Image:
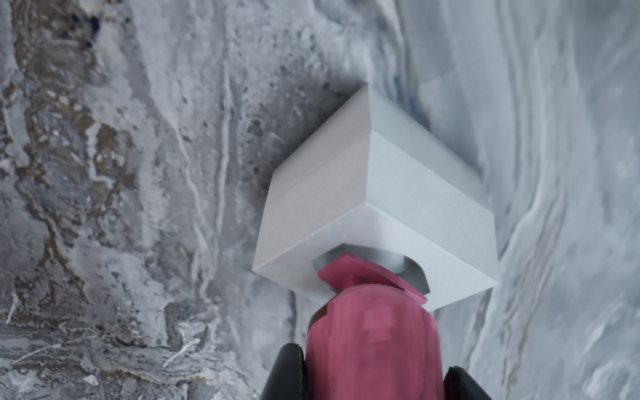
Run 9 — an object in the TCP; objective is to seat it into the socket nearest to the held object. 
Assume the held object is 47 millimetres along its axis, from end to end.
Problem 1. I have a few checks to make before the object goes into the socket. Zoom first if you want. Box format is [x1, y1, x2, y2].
[270, 150, 520, 400]
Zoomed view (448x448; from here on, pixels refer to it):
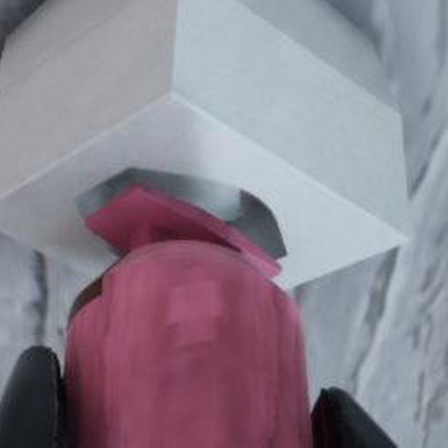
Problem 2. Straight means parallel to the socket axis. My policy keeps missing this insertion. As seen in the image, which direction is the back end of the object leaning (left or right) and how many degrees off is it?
Right, 3 degrees
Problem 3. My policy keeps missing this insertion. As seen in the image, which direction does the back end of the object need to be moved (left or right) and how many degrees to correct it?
Left, 3 degrees
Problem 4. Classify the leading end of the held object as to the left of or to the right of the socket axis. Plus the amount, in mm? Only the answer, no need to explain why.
1 mm right
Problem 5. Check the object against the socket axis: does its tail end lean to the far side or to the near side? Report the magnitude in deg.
7 degrees to the near side
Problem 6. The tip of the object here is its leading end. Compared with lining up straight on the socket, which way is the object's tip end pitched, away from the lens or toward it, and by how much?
Away from the lens, 7°
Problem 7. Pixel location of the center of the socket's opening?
(182, 227)
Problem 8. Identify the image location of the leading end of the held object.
(184, 236)
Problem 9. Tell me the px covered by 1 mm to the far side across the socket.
3.3
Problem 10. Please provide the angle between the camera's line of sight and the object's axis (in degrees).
53
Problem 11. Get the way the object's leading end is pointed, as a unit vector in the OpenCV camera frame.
[0.07, -0.71, 0.71]
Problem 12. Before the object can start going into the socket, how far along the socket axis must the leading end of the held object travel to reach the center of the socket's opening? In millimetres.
2 mm
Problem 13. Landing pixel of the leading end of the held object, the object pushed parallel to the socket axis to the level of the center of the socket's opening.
(185, 227)
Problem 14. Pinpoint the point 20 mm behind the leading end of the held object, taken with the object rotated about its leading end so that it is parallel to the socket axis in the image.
(177, 360)
